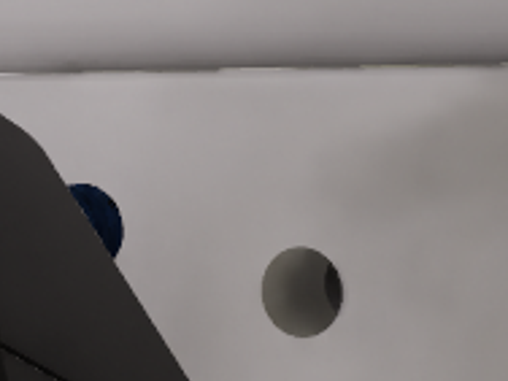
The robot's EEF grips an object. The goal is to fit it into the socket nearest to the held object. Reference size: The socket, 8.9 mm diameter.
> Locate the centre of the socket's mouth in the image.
x=300, y=292

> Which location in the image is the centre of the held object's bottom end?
x=85, y=228

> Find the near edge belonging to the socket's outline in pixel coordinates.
x=341, y=288

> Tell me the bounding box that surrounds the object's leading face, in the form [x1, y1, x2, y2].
[46, 183, 124, 272]

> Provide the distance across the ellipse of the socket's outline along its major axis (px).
89

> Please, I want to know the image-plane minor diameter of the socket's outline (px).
79

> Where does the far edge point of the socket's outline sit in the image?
x=261, y=295

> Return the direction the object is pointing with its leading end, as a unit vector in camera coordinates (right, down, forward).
[0.53, -0.07, 0.84]

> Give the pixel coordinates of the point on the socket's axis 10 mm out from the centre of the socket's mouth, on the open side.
x=251, y=298

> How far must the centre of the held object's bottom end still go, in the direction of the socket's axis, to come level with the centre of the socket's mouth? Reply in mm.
28 mm

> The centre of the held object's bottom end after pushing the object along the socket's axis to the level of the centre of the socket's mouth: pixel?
x=240, y=217

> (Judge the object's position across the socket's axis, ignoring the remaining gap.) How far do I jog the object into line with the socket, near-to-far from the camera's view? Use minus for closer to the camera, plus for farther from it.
-6 mm
